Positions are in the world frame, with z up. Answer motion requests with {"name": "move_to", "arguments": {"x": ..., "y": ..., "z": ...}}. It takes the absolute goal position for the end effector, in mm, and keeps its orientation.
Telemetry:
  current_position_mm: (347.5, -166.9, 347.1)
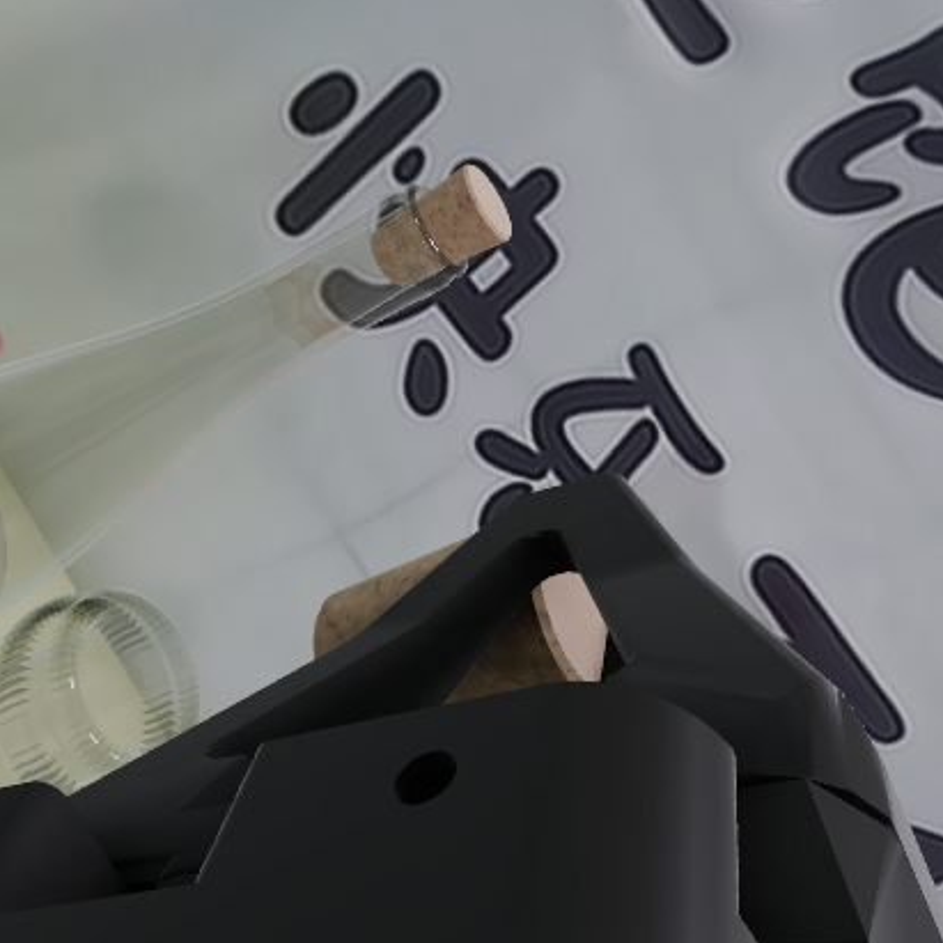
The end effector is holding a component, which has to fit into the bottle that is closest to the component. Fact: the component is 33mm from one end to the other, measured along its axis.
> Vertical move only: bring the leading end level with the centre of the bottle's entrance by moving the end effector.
{"name": "move_to", "arguments": {"x": 347.5, "y": -166.9, "z": 313.2}}
